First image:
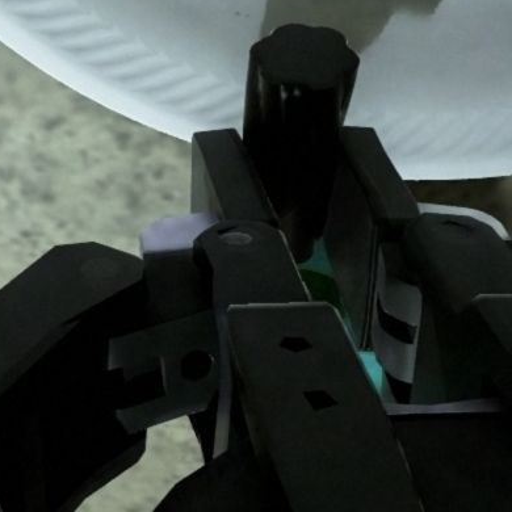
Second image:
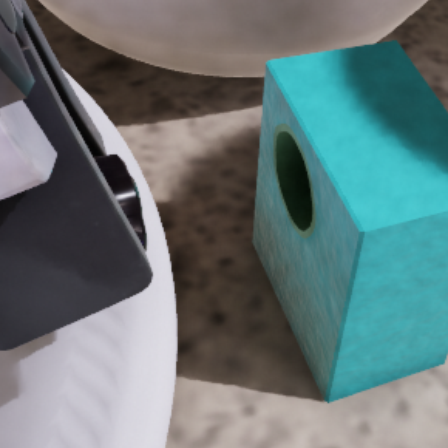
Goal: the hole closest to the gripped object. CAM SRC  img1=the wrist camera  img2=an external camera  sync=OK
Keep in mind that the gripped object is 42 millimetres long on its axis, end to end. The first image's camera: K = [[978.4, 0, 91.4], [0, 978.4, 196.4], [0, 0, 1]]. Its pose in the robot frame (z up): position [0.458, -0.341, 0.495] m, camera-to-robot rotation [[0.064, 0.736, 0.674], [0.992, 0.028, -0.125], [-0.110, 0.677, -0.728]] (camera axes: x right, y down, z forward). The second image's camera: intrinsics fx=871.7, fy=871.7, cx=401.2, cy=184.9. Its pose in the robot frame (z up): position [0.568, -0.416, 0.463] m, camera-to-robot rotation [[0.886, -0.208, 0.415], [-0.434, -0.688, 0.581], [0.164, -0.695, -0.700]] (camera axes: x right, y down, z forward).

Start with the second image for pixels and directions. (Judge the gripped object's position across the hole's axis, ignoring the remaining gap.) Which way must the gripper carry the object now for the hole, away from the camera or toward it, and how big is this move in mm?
Away from the camera, 13.6 mm.
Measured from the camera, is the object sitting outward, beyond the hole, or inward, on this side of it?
Inward
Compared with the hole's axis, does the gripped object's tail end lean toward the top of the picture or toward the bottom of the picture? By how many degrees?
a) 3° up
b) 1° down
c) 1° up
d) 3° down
a
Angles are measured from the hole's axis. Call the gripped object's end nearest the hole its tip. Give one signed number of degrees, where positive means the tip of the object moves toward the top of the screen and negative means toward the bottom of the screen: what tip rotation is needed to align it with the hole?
3
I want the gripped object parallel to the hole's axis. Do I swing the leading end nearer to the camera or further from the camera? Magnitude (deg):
1° nearer
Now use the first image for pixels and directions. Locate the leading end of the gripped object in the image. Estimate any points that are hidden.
[274, 238]
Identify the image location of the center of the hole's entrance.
[306, 298]
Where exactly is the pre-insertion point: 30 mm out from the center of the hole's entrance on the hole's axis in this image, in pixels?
[320, 191]
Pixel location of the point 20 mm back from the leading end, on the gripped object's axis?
[285, 157]
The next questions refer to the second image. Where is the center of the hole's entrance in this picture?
[293, 180]
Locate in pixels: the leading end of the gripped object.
[135, 210]
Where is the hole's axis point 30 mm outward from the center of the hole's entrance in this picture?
[111, 220]
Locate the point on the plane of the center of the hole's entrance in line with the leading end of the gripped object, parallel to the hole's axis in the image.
[318, 170]
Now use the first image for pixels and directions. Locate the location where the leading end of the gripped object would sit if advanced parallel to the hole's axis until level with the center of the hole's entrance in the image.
[266, 337]
